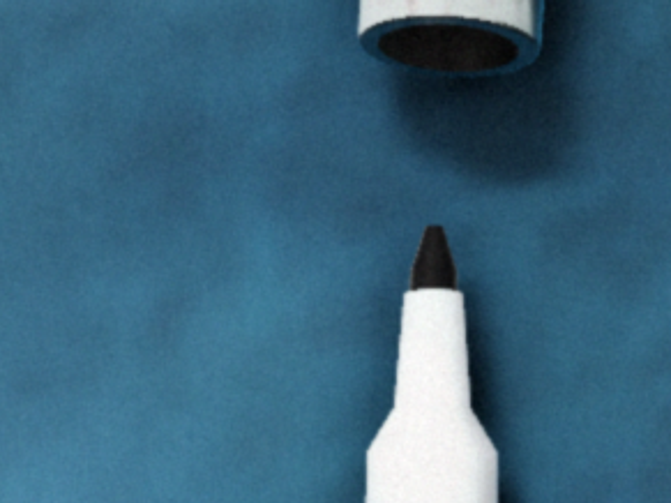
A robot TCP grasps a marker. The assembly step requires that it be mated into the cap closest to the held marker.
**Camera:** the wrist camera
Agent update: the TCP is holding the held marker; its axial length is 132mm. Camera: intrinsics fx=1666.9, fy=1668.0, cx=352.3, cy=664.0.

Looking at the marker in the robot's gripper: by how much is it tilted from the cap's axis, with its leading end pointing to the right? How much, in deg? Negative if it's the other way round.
-4

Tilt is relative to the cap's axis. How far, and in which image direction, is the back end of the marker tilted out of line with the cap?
4° to the right

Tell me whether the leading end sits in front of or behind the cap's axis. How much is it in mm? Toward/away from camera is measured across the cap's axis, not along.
behind, 2.0 mm

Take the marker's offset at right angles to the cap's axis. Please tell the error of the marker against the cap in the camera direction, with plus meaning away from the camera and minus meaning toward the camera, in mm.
+2.0 mm

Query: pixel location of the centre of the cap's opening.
(448, 48)

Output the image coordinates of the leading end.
(434, 227)

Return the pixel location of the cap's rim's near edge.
(450, 24)

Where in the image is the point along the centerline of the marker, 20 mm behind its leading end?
(431, 452)

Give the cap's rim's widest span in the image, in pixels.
142 px

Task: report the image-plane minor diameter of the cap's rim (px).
47 px

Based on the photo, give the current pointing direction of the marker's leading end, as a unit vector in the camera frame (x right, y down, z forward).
[0.01, -1.00, -0.03]

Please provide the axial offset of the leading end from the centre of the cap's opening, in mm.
15.0 mm

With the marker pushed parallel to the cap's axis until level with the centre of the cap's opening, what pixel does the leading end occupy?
(446, 56)

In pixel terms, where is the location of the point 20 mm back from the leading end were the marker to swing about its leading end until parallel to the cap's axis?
(417, 452)
